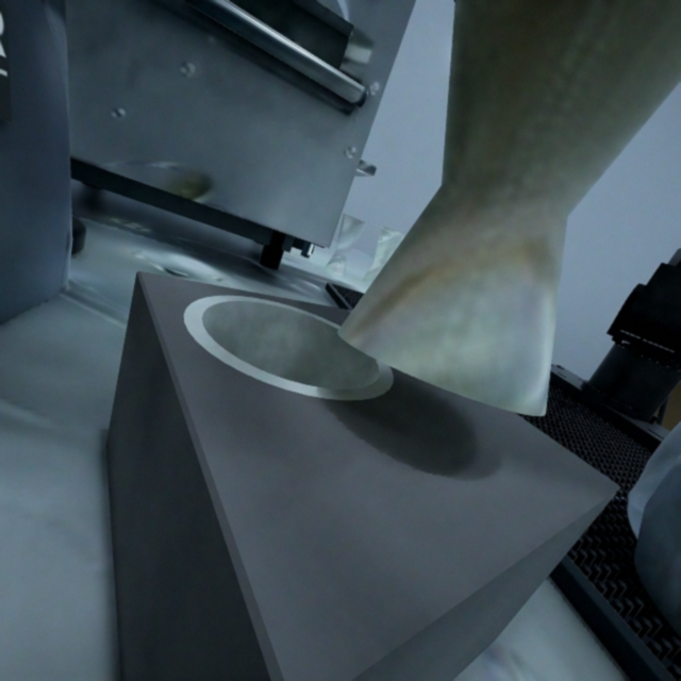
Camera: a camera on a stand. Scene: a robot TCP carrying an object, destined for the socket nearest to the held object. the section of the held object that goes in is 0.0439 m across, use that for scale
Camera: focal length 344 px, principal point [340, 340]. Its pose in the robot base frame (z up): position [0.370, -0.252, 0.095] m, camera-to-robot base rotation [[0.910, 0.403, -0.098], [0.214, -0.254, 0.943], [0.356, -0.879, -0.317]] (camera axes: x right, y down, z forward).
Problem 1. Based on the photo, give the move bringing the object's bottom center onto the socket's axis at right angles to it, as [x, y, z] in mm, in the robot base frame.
[-33.2, 11.8, 0.0]
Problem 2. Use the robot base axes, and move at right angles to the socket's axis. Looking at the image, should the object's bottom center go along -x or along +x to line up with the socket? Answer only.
-x
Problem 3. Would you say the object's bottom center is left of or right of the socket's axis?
Right
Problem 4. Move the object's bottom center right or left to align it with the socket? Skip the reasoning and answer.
Left
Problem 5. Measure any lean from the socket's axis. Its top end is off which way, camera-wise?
Away from the camera.
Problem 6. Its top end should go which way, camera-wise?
Toward the camera.
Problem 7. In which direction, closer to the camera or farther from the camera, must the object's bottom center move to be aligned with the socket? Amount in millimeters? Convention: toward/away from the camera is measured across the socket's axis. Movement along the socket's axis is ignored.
Farther, 13 mm
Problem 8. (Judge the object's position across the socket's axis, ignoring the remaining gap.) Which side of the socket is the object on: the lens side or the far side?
the lens side
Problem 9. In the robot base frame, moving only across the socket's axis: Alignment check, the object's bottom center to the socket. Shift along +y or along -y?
+y
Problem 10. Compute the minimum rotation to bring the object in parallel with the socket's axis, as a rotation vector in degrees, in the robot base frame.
[9, 4, 0]
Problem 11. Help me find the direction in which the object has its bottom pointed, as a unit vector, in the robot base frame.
[0.06, -0.16, -0.98]
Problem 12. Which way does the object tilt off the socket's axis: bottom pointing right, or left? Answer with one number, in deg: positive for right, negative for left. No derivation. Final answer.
+3
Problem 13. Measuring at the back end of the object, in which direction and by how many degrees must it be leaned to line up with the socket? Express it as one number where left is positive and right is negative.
-3°
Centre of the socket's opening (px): [296, 338]
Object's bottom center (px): [434, 365]
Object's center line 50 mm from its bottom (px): [531, 125]
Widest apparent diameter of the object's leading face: 223 px
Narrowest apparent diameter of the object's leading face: 29 px
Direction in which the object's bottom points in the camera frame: [-0.33, 0.93, 0.15]
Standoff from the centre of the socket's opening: 12 mm
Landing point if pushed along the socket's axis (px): [411, 410]
